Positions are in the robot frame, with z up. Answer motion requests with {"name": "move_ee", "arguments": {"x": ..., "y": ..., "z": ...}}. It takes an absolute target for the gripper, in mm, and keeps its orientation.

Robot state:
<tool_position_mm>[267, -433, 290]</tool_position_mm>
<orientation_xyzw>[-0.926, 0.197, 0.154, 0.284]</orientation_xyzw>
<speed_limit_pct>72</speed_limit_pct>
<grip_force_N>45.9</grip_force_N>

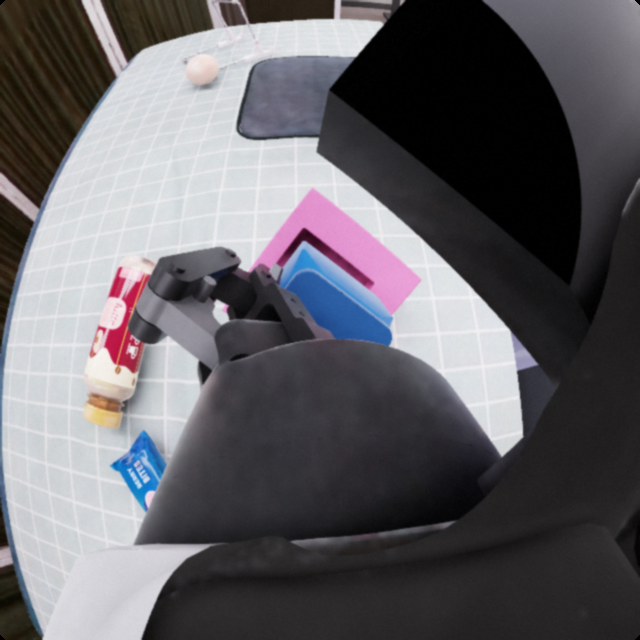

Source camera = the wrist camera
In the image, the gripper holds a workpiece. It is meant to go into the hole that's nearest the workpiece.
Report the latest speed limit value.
72%
